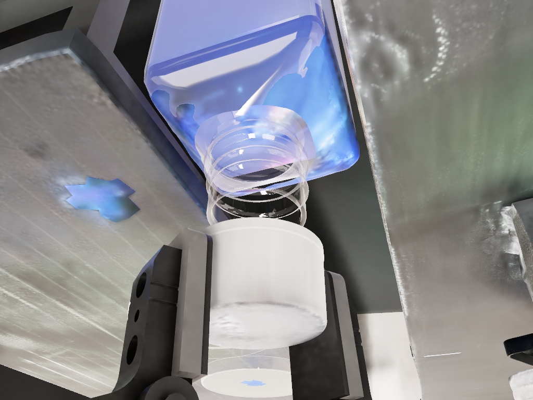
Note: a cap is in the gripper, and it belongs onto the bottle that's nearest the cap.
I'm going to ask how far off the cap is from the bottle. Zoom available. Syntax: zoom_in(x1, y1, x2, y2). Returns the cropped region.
zoom_in(120, 140, 370, 390)
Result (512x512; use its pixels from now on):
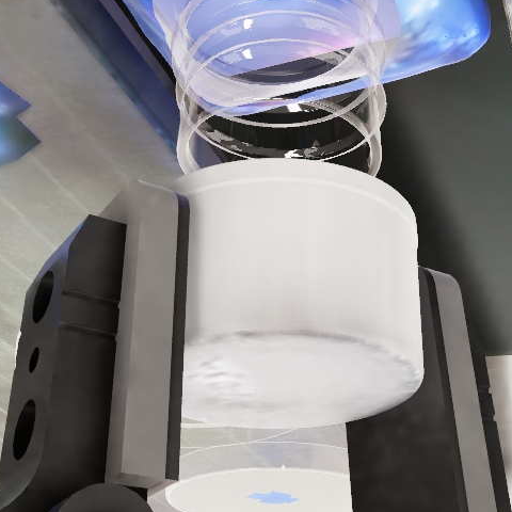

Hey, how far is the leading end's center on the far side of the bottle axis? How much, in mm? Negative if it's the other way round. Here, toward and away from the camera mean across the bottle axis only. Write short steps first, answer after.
Leading end at [277, 231], bottle at [278, 162]
Gap along the axis ≈ 16.4 mm
Pushed straight on, it lands at [277, 141]
Its miss has a component of 21.2 px toward the camera
Scale that way ≈ 3.57 px/mm
Offset = 21.2 / 3.57 = 5.9 mm
=> -5.9

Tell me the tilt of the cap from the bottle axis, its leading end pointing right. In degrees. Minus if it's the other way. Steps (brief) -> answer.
Leading end at [277, 231]
20 mm back along its center line: [276, 362]
If it were straight, that would be at [276, 360]
The difference has a component of 0.1 px left
At about 7.41 px/mm, that's 0.1 / 7.41 = 0.0 mm
Its rear end leans asin(0.0 / 20) = 0° that way
=> 0

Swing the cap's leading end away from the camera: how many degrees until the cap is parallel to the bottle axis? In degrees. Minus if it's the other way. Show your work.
Leading end at [277, 231]
20 mm back along its center line: [276, 362]
If it were straight, that would be at [276, 360]
The difference has a component of 1.9 px away from the camera
At about 2.91 px/mm, that's 1.9 / 2.91 = 0.7 mm
Its rear end leans asin(0.7 / 20) = 2° that way, so its leading end points toward the camera
=> 2

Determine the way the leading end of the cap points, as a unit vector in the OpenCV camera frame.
[-0.01, -0.82, 0.57]

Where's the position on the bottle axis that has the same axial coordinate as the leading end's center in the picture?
[278, 250]
